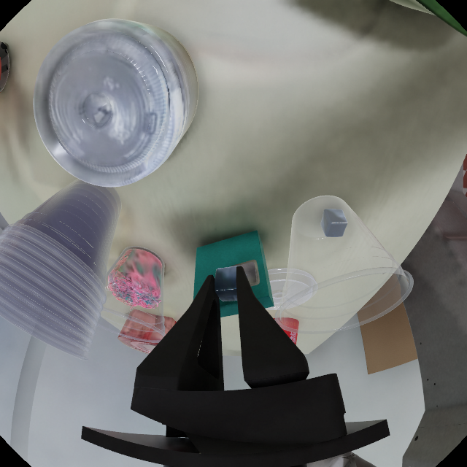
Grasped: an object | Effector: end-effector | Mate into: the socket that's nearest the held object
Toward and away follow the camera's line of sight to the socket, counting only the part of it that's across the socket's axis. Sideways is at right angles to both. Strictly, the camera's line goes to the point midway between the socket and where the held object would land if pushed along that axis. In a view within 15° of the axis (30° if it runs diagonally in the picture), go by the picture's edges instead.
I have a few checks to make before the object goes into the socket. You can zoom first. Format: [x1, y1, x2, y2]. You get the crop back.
[170, 240, 310, 380]
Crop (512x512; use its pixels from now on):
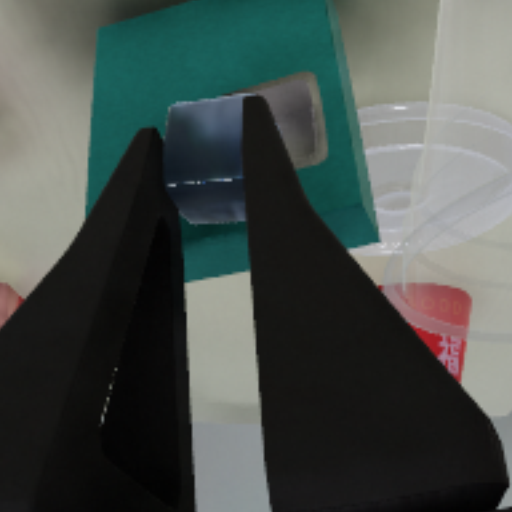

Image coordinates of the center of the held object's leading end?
[239, 181]

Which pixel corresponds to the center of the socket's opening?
[267, 126]

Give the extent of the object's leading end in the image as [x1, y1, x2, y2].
[189, 135, 286, 228]

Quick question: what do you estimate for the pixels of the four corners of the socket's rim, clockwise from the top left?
[219, 100], [308, 76], [320, 155], [223, 178]

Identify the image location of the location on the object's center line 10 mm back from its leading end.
[221, 158]

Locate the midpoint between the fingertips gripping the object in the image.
[207, 134]

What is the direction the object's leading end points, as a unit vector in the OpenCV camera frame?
[0.31, 0.62, 0.72]

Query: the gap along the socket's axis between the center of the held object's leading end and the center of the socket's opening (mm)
13.5

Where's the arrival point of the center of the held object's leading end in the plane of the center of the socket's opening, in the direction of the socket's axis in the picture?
[261, 211]

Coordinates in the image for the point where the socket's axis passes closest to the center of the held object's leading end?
[247, 92]

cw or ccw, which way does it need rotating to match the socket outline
ccw

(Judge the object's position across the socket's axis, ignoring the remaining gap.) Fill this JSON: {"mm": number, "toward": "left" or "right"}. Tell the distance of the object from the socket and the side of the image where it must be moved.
{"mm": 10.8, "toward": "right"}

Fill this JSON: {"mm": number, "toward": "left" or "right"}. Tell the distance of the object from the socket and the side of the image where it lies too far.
{"mm": 10.8, "toward": "left"}

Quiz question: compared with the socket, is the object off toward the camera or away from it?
Toward it

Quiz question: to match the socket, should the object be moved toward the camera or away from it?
Away from it

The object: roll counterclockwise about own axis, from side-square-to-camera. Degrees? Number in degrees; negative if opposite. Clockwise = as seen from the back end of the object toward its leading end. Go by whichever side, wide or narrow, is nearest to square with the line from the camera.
-35.2

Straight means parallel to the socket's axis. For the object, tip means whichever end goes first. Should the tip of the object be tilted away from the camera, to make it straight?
No

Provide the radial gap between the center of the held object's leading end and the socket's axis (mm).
20.3
